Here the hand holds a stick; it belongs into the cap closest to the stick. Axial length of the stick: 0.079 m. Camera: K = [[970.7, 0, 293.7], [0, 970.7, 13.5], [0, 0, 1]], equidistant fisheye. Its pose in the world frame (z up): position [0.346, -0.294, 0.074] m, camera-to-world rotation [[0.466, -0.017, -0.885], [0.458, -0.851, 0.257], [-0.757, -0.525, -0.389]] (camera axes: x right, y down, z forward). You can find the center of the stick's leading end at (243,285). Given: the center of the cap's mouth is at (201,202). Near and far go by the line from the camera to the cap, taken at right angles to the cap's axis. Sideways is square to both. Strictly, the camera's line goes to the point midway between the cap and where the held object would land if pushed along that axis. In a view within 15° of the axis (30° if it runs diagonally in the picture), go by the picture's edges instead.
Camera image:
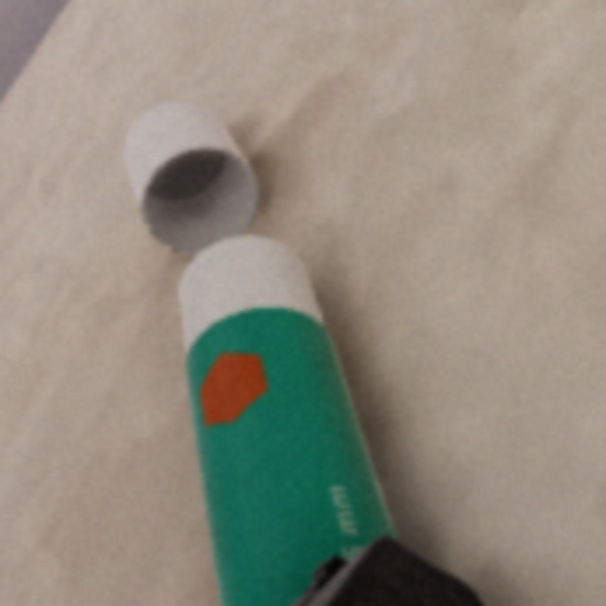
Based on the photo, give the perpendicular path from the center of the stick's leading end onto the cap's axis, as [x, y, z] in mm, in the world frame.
[0.3, 0.8, 1.6]
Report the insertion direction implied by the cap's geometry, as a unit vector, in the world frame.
[-0.95, 0.32, 0.00]
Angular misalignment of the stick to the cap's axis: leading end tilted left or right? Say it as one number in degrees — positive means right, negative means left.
+9
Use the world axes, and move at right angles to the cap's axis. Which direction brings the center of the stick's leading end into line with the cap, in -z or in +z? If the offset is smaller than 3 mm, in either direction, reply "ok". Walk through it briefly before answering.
Move right ≈ -0.1 mm, along [0.27, 0.81, -0.52]
Move away from the camera ≈ -1.8 mm, along [-0.17, -0.49, -0.85]
z: -0.1 × -0.52 + -1.8 × -0.85 = 1.6 mm
Answer: ok
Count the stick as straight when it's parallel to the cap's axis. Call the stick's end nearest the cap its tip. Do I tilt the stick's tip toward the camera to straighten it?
No.
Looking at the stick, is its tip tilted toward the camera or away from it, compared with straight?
toward
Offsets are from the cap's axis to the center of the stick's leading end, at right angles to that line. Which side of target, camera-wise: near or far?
Far.
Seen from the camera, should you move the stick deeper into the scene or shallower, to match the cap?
Shallower
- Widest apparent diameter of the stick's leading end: 128 px
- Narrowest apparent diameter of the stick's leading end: 97 px
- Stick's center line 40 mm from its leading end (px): (295,511)
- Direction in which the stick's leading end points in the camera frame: [-0.18, -0.39, 0.90]
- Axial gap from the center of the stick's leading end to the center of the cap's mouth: 23.8 mm
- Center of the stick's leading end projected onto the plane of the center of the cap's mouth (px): (205,210)
